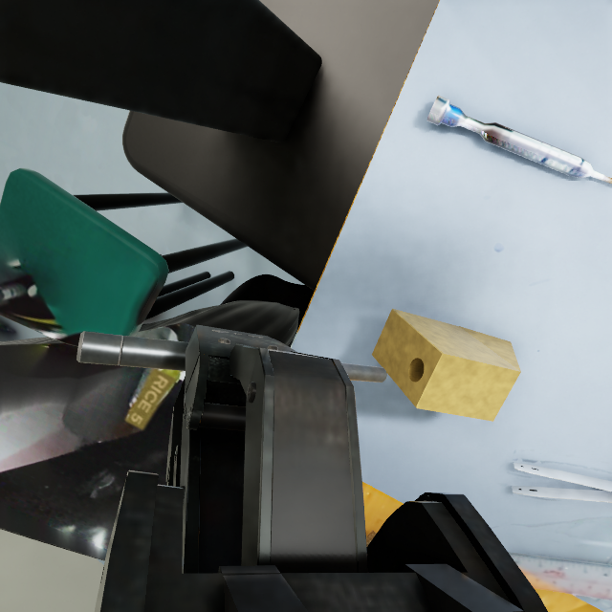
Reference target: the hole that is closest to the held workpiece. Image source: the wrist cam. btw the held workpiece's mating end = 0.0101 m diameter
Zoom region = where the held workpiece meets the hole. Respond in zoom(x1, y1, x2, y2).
zoom(320, 330, 420, 430)
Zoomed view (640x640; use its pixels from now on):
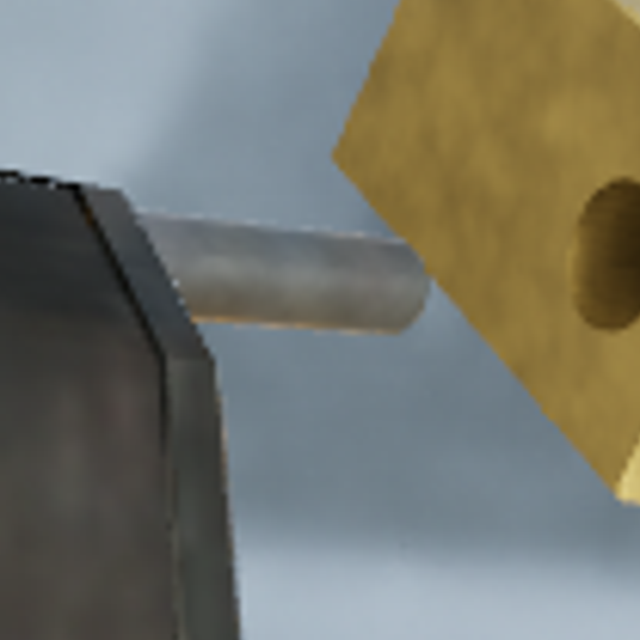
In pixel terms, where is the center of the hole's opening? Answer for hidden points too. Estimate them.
(616, 254)
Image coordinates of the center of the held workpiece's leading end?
(406, 287)
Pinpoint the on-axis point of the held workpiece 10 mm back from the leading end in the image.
(280, 276)
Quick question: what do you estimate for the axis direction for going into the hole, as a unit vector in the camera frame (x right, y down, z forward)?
[0.90, 0.23, 0.37]
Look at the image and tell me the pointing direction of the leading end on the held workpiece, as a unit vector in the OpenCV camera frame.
[0.90, 0.14, 0.41]
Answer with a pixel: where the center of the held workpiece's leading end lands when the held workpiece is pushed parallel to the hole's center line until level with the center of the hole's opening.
(611, 328)
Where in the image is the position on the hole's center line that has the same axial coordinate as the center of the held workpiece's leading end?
(412, 212)
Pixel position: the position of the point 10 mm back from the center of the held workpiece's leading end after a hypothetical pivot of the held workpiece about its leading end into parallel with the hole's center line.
(279, 262)
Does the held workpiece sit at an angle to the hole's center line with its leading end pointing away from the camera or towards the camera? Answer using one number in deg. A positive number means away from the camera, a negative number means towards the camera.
+2
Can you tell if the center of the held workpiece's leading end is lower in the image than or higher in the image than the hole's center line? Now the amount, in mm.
5.1 mm lower
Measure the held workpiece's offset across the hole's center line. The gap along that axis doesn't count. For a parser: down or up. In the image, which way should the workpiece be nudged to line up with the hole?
up
